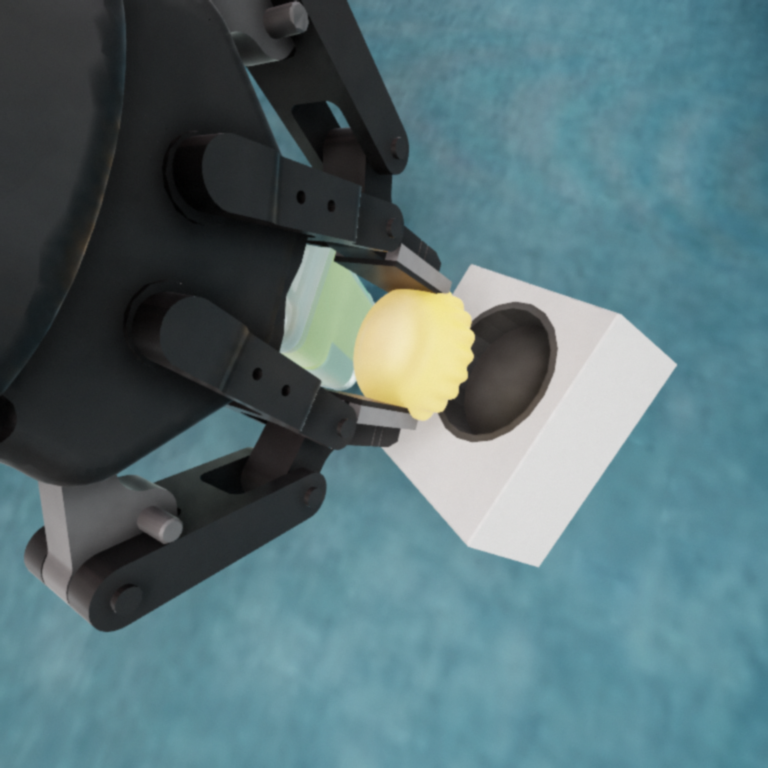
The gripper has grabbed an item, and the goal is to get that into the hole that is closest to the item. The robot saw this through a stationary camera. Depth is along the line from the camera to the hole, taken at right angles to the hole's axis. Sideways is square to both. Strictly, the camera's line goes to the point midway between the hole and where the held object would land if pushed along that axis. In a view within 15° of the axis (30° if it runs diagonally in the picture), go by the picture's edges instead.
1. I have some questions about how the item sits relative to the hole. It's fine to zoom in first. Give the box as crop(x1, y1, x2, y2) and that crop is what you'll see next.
crop(340, 260, 640, 560)
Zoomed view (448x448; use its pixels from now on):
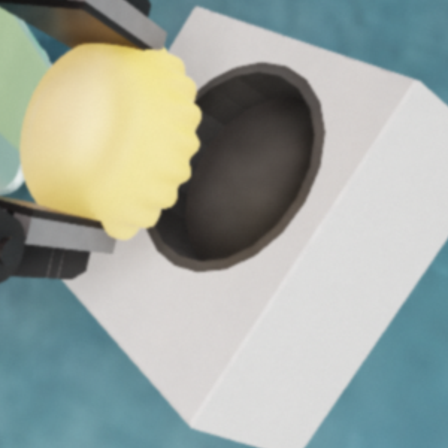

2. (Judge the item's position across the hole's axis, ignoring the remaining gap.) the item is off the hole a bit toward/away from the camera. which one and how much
away, 8.7 mm

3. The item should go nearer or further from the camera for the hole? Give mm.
Nearer, 8.7 mm.

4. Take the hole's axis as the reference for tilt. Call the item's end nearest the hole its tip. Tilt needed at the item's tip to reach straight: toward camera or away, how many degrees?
Toward, 8°

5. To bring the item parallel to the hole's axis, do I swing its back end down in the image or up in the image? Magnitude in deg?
8° up

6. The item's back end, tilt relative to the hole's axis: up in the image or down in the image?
Down
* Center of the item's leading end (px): (129, 144)
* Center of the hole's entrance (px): (224, 164)
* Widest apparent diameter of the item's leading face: 193 px
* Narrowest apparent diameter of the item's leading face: 133 px
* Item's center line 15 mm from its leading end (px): (81, 128)
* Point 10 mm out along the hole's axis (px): (196, 147)
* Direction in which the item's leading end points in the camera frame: [0.74, 0.20, 0.64]
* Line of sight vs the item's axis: 47°
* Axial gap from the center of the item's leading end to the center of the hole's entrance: 20.4 mm
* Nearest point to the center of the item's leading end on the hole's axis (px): (165, 128)
